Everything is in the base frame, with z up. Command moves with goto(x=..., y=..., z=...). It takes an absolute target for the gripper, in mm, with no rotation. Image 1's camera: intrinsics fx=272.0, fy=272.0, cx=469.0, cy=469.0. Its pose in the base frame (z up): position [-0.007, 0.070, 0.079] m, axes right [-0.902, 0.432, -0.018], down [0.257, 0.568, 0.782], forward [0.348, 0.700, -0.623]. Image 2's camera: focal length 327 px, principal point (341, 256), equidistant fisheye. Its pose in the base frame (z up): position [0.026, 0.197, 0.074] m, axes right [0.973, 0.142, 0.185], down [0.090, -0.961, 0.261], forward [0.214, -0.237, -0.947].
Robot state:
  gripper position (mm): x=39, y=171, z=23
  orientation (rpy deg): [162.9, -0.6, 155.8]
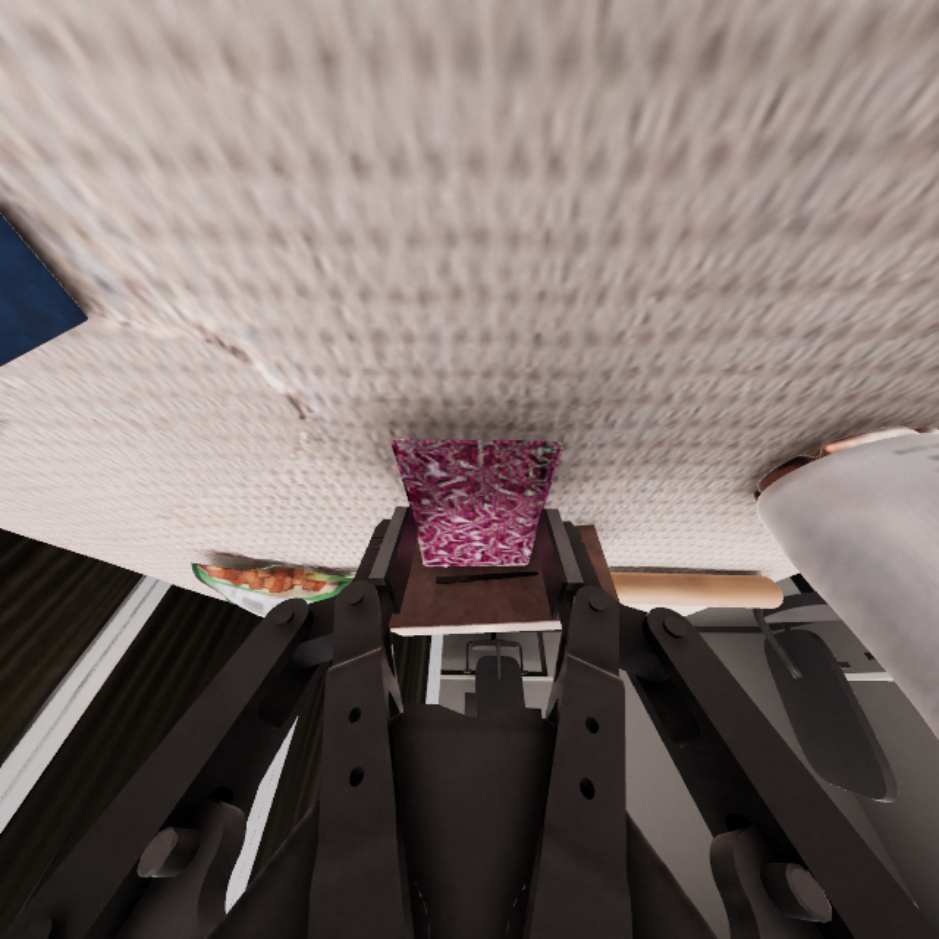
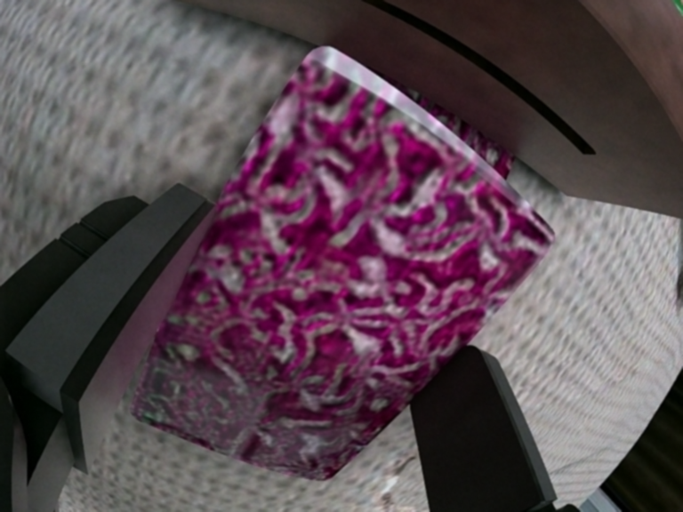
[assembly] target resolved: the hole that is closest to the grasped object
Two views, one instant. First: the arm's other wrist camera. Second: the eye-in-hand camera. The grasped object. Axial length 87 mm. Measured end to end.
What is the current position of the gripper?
x=39, y=171, z=23

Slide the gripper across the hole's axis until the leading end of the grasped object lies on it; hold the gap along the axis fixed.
goto(x=36, y=172, z=25)

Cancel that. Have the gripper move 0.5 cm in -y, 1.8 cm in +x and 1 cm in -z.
goto(x=57, y=166, z=13)
